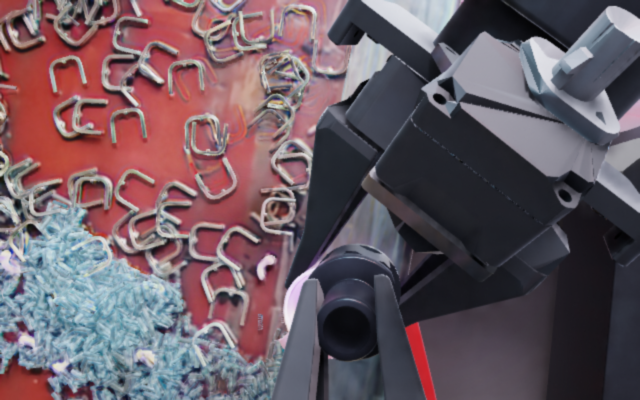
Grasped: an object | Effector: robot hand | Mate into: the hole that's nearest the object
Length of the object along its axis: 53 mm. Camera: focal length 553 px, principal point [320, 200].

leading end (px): [356, 286]
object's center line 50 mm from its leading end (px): [347, 326]
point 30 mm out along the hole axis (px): [318, 330]
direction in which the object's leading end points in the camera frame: [0.11, -0.02, 0.99]
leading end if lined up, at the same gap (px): [325, 317]
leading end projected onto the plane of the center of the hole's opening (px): [357, 282]
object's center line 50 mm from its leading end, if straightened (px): [346, 315]

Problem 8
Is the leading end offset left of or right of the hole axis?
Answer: right

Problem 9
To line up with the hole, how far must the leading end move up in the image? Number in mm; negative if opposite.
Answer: -10

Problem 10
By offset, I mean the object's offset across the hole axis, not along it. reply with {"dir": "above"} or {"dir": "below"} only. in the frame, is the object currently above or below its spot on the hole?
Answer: {"dir": "above"}

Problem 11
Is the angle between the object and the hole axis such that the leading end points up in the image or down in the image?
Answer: up

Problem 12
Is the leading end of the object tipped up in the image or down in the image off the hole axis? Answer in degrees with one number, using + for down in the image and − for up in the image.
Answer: -3
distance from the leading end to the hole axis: 14 mm
